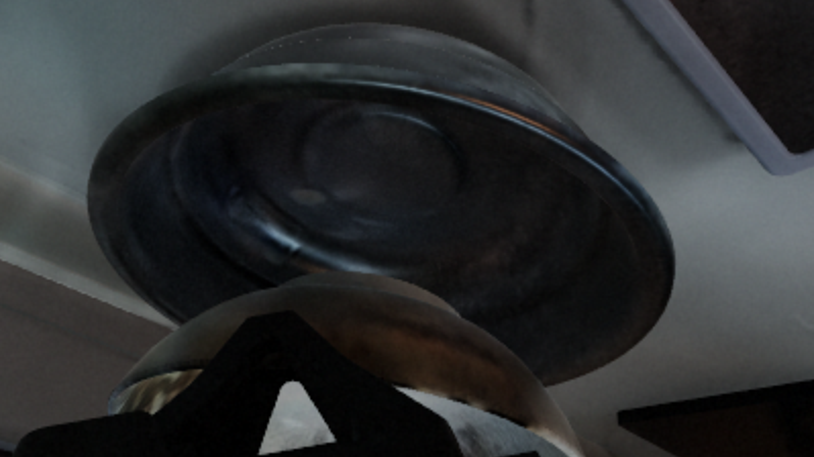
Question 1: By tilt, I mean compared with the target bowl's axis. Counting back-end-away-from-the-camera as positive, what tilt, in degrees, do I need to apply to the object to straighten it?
3 degrees
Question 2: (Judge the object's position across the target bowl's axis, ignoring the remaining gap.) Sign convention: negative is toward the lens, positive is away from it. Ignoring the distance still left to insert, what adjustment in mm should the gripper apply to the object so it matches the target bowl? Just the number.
-23
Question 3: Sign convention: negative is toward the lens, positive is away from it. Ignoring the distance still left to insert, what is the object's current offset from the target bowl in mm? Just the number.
23
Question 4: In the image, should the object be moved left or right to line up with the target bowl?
Left
